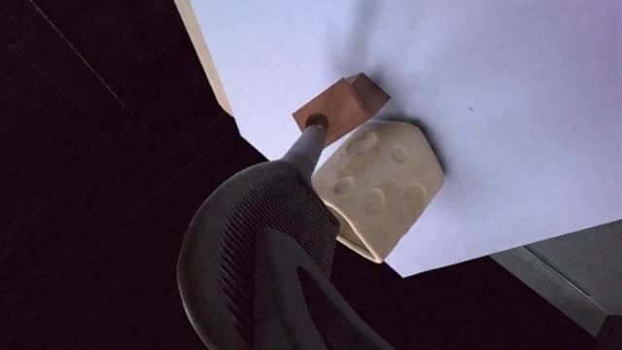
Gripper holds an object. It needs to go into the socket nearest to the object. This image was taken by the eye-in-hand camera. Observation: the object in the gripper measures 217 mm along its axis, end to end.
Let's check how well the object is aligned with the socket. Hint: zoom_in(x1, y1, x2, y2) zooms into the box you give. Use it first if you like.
zoom_in(260, 80, 370, 190)
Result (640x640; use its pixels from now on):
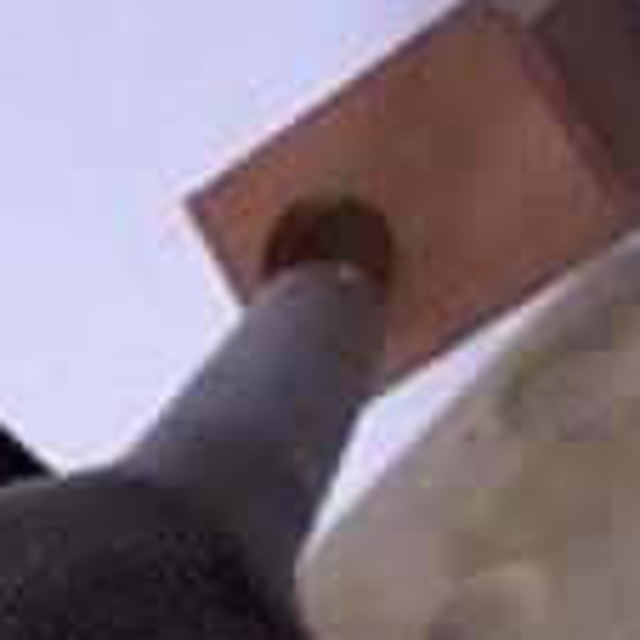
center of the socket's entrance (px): (328, 260)
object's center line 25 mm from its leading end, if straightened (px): (252, 310)
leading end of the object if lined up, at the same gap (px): (294, 250)
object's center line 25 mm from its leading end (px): (297, 363)
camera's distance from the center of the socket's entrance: 28.7 cm
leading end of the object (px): (323, 325)
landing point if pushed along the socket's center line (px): (356, 332)
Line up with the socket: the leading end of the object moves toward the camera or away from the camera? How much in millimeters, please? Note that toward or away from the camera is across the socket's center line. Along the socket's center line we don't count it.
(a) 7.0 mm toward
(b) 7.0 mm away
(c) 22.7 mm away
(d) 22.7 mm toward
b
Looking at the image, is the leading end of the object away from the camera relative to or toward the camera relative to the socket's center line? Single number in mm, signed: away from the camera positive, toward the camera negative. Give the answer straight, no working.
-7.0
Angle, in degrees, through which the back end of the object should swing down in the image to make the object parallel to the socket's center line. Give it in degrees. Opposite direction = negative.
-11.7
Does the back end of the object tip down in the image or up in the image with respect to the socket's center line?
down
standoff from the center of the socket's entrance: 13.3 mm
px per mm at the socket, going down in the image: 6.9
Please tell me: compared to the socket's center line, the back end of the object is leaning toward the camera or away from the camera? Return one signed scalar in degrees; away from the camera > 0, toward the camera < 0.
-16.9
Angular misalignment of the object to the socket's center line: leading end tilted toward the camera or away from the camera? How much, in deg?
away, 16.9 deg
